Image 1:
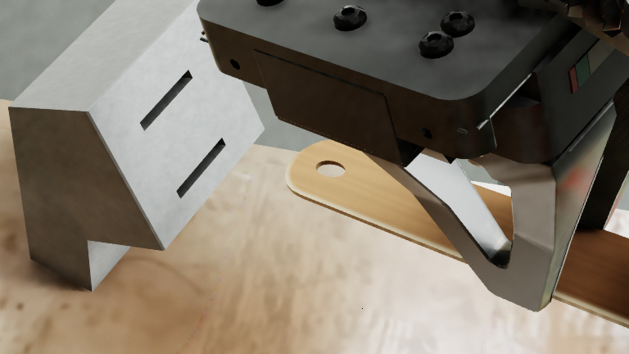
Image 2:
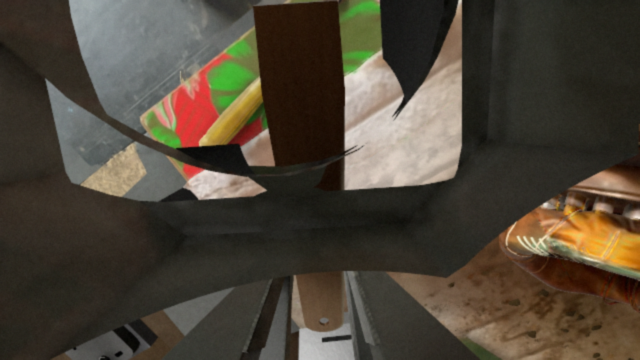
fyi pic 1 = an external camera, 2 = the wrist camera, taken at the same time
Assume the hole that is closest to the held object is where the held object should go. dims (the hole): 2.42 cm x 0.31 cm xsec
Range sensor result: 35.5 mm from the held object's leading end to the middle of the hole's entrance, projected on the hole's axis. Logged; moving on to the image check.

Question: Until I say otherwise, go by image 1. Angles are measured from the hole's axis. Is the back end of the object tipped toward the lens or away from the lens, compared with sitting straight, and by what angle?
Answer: Toward the lens, 3°
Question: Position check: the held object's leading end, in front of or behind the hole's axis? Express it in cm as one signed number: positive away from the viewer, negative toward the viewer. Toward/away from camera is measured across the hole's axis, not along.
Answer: -0.20
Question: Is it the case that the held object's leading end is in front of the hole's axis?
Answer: yes
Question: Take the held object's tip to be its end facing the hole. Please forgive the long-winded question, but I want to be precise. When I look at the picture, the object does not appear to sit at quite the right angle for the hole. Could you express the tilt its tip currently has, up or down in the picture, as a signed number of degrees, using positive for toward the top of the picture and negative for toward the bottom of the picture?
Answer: +12°
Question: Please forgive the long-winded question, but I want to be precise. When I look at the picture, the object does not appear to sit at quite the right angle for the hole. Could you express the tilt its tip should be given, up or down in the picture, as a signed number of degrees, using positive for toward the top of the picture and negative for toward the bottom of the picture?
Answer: -12°
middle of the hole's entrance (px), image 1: (201, 167)
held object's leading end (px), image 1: (295, 157)
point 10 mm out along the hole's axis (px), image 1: (227, 170)
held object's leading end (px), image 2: (325, 330)
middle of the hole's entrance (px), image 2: (338, 338)
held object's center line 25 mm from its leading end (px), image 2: (323, 310)
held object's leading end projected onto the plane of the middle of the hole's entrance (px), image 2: (336, 346)
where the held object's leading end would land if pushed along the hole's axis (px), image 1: (198, 149)
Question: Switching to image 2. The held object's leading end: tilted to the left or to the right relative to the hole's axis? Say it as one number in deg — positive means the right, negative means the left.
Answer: -10
